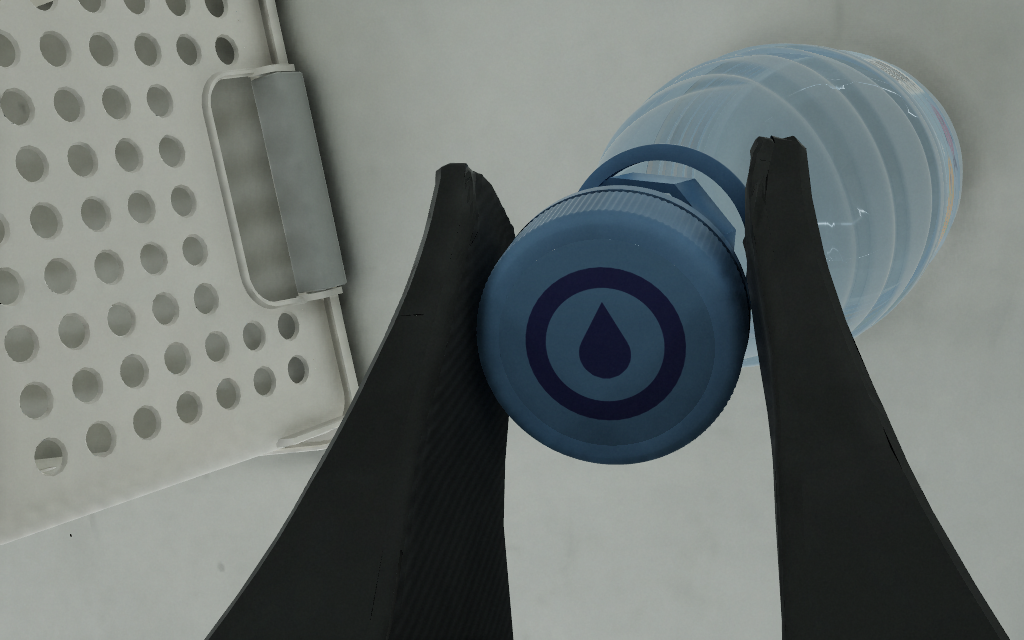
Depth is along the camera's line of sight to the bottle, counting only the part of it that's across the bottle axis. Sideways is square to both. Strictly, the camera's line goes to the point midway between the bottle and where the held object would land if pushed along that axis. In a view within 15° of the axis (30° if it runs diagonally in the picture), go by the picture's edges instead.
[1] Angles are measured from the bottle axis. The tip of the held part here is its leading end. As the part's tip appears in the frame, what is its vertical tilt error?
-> Tip tilted up

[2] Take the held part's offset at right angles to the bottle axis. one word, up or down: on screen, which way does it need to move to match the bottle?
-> up

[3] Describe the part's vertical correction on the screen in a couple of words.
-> Move it up

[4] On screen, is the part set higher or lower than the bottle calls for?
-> lower

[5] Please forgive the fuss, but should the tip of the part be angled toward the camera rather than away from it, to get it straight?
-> Yes

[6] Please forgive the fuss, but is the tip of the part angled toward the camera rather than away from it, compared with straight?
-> No

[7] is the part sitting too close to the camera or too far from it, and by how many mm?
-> too close to the camera, 6 mm
